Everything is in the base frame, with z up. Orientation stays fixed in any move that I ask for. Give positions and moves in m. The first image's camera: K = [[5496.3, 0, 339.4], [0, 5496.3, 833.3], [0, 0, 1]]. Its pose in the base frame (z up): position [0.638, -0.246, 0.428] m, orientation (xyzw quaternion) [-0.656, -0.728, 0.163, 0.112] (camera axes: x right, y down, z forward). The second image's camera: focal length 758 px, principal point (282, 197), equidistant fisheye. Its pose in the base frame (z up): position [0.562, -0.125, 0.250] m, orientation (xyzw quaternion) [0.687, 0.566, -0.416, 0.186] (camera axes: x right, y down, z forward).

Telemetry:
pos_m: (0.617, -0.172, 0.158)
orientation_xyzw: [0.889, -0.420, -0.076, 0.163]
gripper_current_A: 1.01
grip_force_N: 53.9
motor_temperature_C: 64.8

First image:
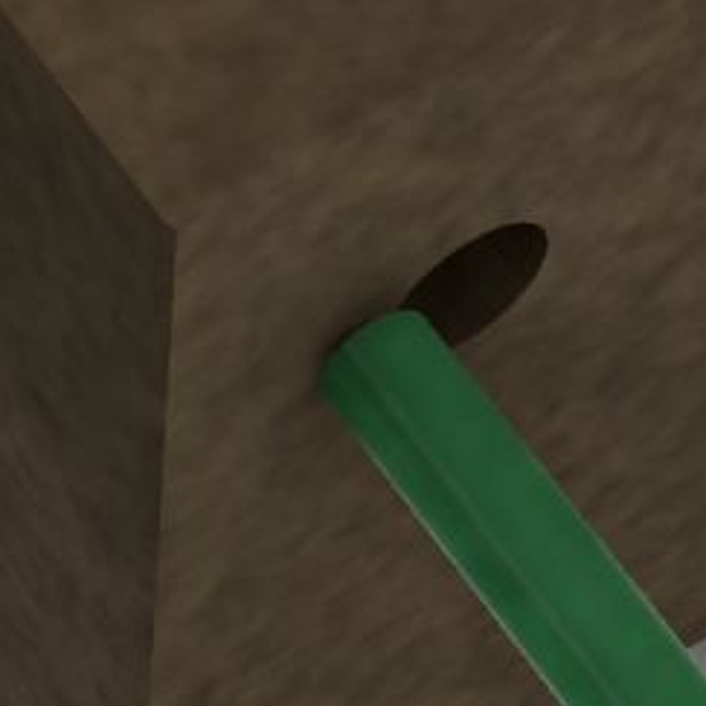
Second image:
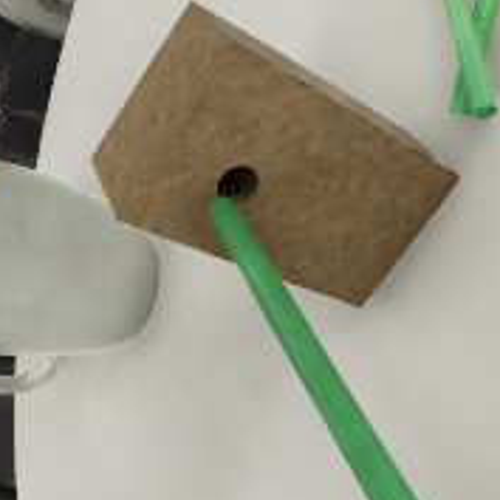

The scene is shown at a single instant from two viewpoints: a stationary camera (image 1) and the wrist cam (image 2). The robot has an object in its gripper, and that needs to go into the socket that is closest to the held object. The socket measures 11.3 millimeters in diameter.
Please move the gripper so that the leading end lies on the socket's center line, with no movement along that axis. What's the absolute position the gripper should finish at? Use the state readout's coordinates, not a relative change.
(0.612, -0.167, 0.157)
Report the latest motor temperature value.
64.8 C
